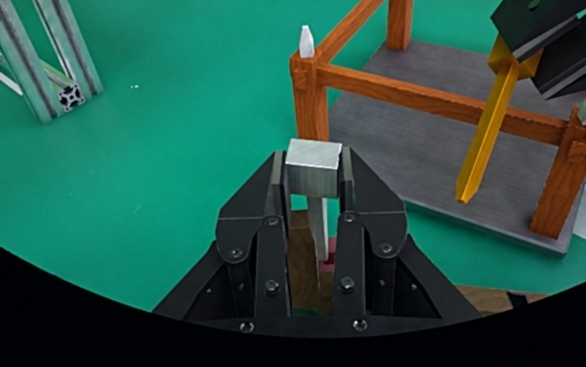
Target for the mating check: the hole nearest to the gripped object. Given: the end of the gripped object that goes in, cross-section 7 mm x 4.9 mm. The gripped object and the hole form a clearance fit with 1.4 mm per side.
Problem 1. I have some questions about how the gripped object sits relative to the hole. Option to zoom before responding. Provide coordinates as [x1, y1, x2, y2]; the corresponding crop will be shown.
[260, 210, 360, 310]
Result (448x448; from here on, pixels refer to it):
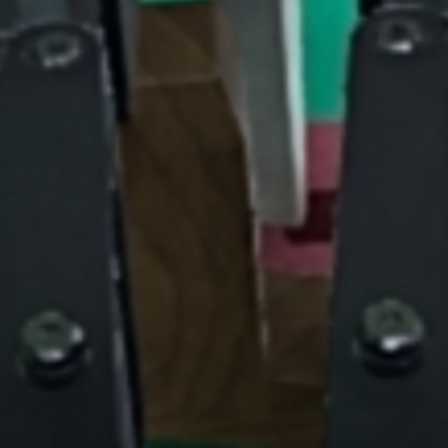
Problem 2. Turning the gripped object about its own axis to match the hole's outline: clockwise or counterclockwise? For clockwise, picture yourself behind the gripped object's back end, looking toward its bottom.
Counterclockwise
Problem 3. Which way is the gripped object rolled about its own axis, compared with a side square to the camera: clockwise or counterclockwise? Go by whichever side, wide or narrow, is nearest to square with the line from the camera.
Clockwise
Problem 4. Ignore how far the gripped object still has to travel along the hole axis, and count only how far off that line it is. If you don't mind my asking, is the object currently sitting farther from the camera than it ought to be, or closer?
closer
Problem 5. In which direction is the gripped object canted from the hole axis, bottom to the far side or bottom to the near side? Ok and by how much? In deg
10 degrees to the far side
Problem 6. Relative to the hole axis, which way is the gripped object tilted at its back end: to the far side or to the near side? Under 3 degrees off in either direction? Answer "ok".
Near side
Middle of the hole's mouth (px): (324,216)
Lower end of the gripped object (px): (273,214)
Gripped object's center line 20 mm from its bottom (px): (267,128)
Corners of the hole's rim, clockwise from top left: (280,192), (363,187), (368,240), (283,245)
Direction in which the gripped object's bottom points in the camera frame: [0.08, 0.57, 0.81]
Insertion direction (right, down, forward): [0.08, 0.70, 0.71]
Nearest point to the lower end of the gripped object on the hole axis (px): (322,175)
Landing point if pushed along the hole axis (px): (276,255)
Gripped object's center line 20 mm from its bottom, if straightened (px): (265,103)
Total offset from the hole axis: 7.8 mm
